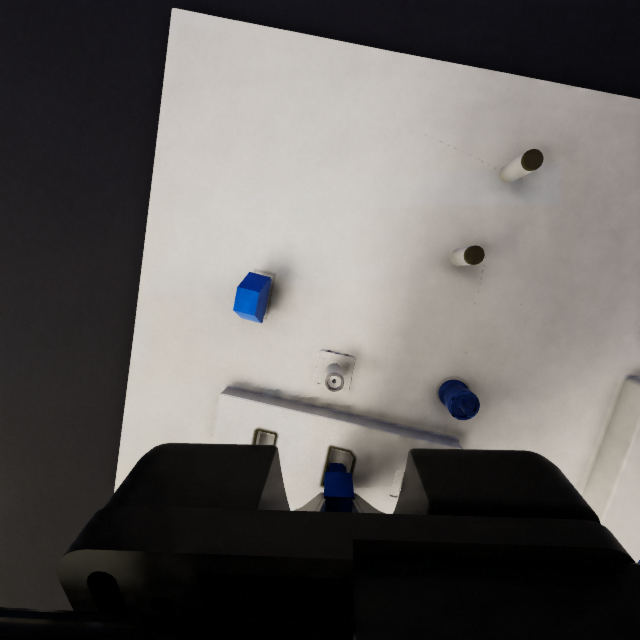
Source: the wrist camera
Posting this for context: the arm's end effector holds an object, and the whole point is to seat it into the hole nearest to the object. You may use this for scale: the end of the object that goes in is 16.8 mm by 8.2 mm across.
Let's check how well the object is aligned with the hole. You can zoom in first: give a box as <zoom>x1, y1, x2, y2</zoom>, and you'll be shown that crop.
<zoom>280, 420, 380, 520</zoom>
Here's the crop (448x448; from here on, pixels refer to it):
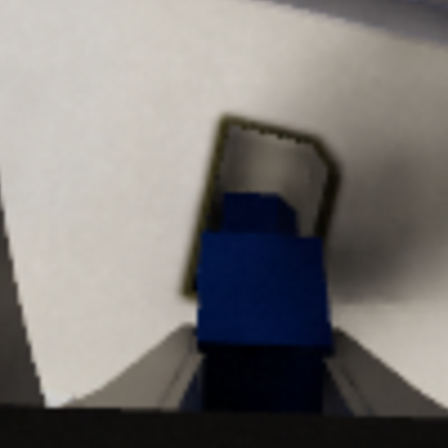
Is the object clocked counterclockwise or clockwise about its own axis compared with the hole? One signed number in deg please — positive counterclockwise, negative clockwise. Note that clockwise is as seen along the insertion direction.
11
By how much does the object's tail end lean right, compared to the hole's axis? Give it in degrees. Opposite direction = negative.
1
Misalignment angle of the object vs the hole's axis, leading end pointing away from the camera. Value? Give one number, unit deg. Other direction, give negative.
0
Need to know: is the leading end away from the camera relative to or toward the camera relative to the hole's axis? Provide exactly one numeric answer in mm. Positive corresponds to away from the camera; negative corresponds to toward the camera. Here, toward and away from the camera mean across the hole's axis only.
5
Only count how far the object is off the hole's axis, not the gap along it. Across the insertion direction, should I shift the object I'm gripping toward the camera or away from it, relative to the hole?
I should shift it toward the camera.
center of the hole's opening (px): (262, 221)
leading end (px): (259, 264)
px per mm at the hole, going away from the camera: 8.6
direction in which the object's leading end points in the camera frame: [0.04, -0.16, 0.99]
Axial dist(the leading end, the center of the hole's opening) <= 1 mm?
yes
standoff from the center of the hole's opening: 0 mm
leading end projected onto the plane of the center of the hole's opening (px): (259, 262)
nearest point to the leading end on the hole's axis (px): (262, 223)
